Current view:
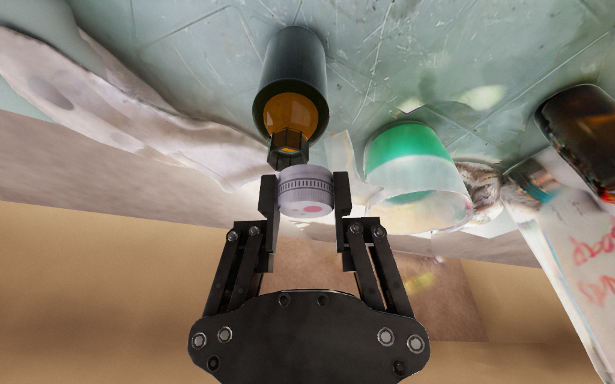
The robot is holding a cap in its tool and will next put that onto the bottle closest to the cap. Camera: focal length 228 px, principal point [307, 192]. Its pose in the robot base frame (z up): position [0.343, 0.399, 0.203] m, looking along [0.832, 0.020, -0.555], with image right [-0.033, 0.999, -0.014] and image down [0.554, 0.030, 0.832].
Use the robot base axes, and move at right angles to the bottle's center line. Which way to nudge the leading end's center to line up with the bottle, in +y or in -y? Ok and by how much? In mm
10 mm -y
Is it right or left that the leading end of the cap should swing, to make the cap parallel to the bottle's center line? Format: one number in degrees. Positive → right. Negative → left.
2
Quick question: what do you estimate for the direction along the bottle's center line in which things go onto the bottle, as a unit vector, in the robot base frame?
[0.00, 0.00, -1.00]
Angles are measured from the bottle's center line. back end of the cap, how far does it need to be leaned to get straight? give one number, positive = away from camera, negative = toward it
-10°
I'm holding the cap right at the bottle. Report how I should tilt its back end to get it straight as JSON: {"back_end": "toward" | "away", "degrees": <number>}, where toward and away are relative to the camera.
{"back_end": "toward", "degrees": 10}
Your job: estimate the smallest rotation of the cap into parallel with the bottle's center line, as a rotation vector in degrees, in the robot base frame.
[1, -10, 0]
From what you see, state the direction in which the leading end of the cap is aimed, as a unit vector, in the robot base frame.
[-0.17, -0.02, -0.99]
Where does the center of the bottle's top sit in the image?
[287, 161]
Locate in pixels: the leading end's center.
[305, 178]
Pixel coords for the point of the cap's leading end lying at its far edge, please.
[304, 189]
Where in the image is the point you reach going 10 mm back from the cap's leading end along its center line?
[305, 195]
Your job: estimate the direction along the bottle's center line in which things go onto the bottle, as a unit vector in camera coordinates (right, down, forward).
[0.01, -0.83, 0.55]
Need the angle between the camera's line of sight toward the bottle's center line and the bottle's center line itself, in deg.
49
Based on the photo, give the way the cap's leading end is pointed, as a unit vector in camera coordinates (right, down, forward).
[0.00, -0.91, 0.40]
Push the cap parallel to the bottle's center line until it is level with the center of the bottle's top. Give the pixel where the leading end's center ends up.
[306, 161]
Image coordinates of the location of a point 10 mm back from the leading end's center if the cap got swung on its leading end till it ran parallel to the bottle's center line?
[305, 193]
